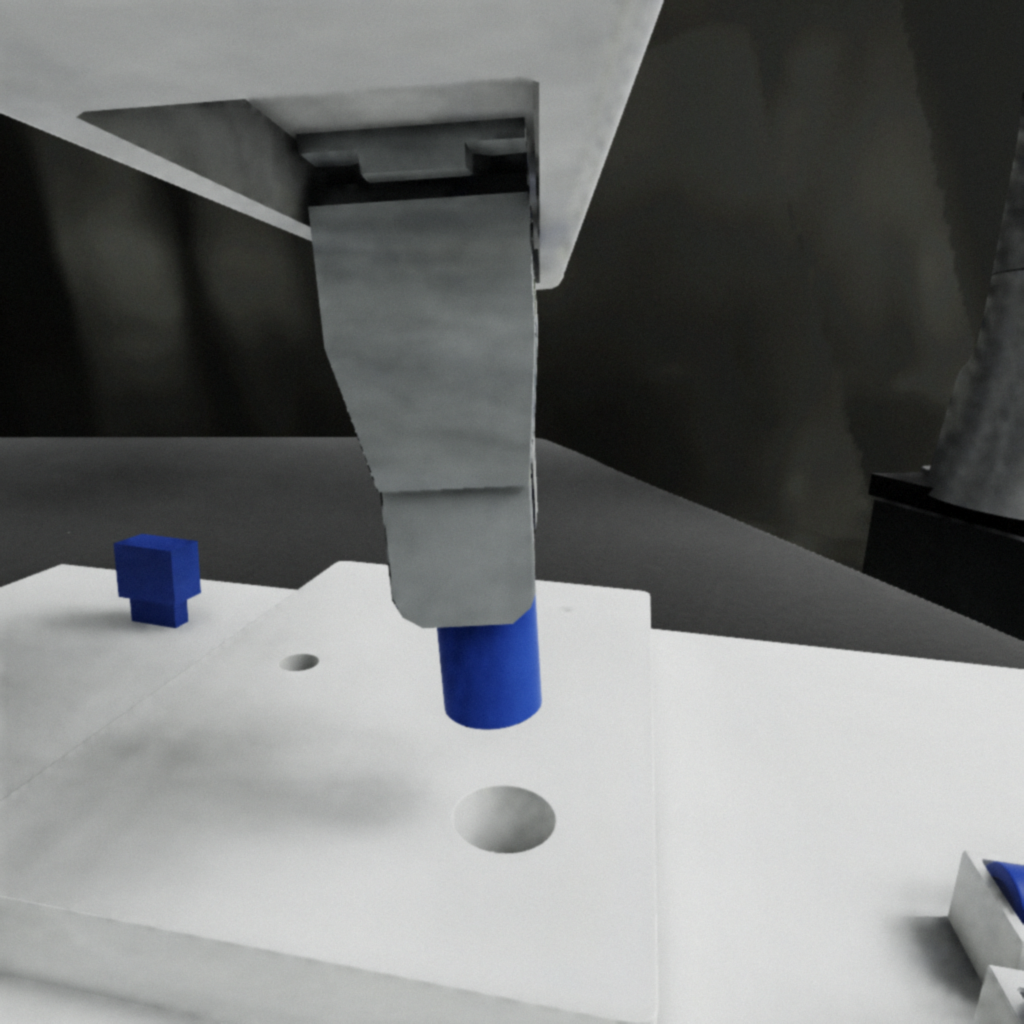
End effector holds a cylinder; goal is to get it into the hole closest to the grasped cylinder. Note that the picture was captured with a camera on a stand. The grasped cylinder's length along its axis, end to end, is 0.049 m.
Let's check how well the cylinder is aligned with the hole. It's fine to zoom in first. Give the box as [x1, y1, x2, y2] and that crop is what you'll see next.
[360, 560, 740, 940]
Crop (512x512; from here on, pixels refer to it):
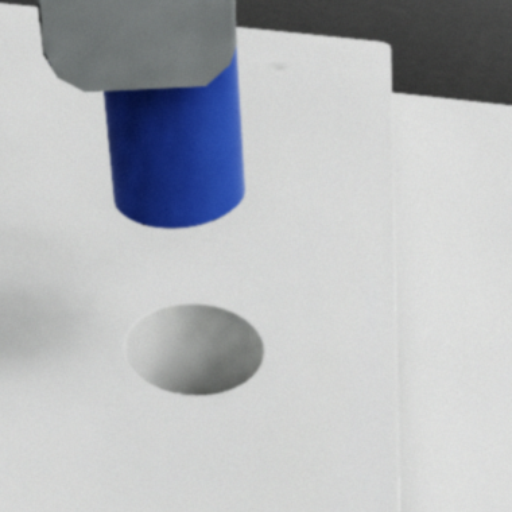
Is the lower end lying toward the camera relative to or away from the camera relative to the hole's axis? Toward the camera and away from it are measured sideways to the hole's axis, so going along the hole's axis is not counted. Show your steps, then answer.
Lower end at [179, 195], hole at [194, 345]
Gap along the axis ≈ 18.9 mm
Pushed straight in, it lands at [174, 331]
Its miss has a component of 13.1 px away from the camera
Scale that way ≈ 5.25 px/mm
Offset = 13.1 / 5.25 = 2.5 mm
Answer: Away
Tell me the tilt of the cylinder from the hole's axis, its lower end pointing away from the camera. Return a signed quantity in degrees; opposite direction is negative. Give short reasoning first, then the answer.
If it were straight, the cylinder would be seen about 61° from end-on
It's seen about 61° from end-on
Its rear end leans 61 - 61 = 0°
Answer: 0
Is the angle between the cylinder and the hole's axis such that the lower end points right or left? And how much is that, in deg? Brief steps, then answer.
Lower end at [179, 195]
10 mm back along its center line: [174, 118]
If it were straight, that would be at [182, 118]
The difference has a component of 9.0 px left
At about 8.48 px/mm, that's 9.0 / 8.48 = 1.1 mm
Its rear end leans asin(1.1 / 10) = 6° that way, so its lower end points right
Answer: Right, 6 degrees
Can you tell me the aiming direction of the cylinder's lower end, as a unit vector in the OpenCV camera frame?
[0.06, 0.97, 0.24]
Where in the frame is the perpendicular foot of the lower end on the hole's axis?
[200, 207]
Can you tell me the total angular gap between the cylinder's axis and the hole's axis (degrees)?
6 degrees
